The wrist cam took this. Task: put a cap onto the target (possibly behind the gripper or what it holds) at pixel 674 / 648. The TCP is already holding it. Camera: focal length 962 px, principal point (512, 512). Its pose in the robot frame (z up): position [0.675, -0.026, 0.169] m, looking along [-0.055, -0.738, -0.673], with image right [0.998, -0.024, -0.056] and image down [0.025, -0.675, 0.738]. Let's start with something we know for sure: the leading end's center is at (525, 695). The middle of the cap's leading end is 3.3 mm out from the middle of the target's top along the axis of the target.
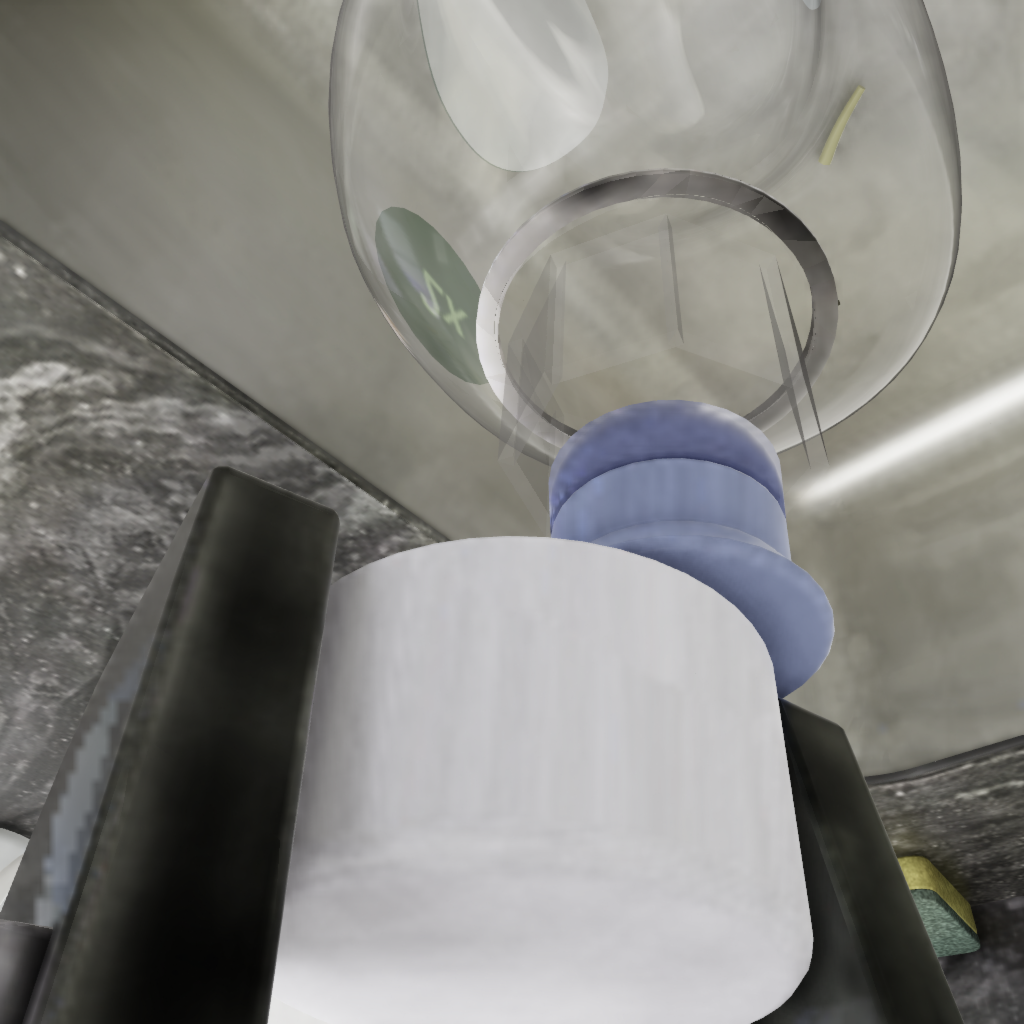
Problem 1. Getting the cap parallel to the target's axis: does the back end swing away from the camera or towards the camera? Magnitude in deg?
Away, 1.0°

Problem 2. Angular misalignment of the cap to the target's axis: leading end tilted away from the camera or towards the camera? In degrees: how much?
Away, 1.0°
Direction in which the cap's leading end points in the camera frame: [0.04, -0.73, 0.69]
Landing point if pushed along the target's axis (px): (527, 654)
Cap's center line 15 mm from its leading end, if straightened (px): (512, 930)

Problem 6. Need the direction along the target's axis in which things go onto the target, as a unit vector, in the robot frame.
[0.00, 0.00, -1.00]

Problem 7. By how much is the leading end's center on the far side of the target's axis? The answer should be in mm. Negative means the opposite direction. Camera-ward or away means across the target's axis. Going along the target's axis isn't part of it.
0.8

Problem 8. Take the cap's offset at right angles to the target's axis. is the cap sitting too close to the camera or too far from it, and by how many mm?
too far from the camera, 0.8 mm
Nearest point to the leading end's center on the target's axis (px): (677, 690)

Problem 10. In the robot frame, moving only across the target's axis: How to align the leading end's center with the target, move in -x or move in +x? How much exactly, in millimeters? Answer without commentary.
+x, 9.8 mm

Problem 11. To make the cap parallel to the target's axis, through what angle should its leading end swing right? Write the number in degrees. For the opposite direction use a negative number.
0.7

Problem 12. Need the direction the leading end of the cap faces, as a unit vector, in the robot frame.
[-0.01, -0.02, -1.00]

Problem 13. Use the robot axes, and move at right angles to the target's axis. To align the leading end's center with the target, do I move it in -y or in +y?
+y
